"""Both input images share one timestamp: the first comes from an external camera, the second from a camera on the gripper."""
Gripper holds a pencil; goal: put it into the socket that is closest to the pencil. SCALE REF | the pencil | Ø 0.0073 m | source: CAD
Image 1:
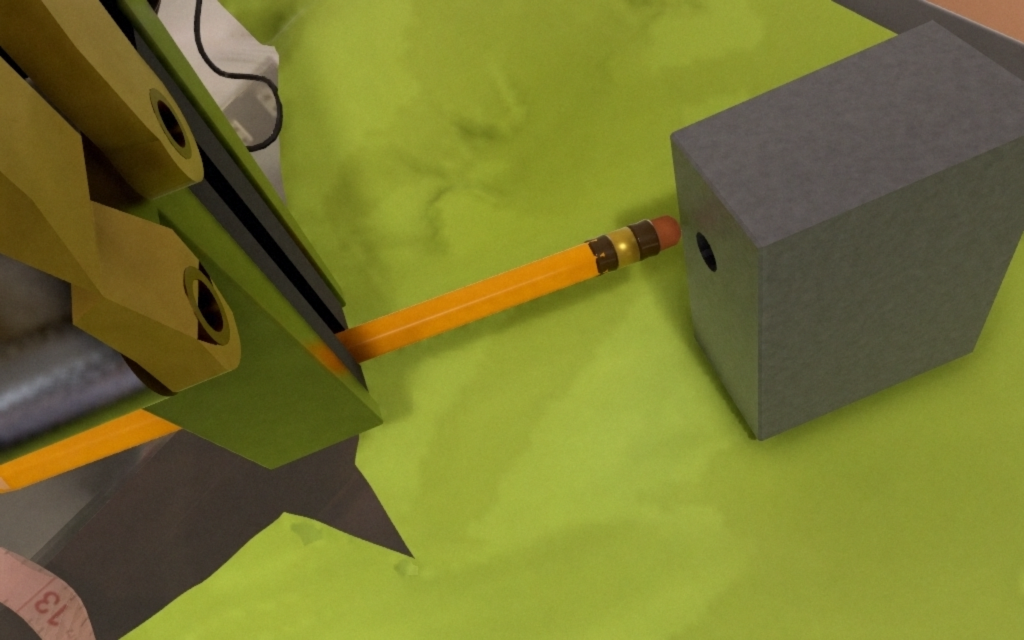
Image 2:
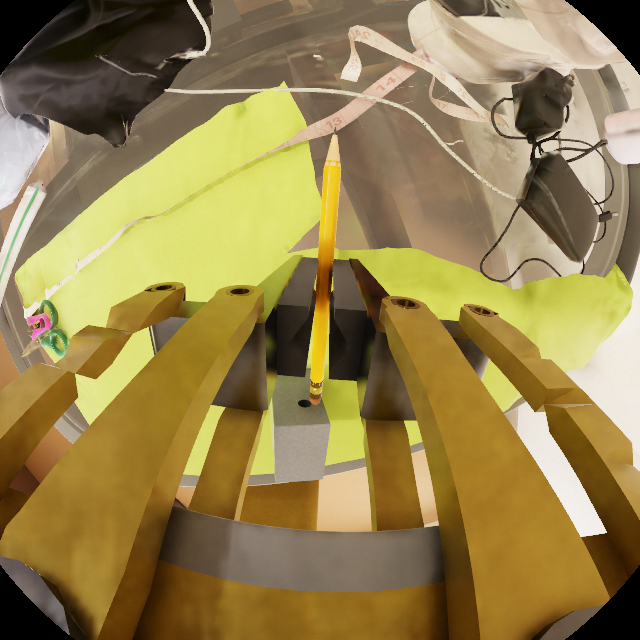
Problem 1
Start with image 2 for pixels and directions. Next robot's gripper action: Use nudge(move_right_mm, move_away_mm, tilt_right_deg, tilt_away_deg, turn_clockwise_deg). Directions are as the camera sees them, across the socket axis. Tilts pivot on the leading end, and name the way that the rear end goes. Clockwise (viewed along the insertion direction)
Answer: nudge(-6.3, 2.1, 1, 7, 0)
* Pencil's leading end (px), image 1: (677, 227)
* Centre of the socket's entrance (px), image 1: (706, 252)
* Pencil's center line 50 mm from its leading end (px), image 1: (431, 317)
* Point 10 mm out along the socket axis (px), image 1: (658, 272)
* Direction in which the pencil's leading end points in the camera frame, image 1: [0.93, -0.35, 0.10]
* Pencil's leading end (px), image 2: (315, 402)
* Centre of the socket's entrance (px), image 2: (304, 403)
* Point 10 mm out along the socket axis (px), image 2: (305, 390)
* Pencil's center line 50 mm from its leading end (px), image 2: (320, 329)
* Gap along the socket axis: 3 mm
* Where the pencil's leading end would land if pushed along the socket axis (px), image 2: (314, 406)
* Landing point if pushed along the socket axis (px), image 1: (691, 221)
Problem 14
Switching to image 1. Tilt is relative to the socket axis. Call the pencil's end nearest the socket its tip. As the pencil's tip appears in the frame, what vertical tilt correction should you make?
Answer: Tip tilted up
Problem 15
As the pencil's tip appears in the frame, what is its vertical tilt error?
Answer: Tip tilted down
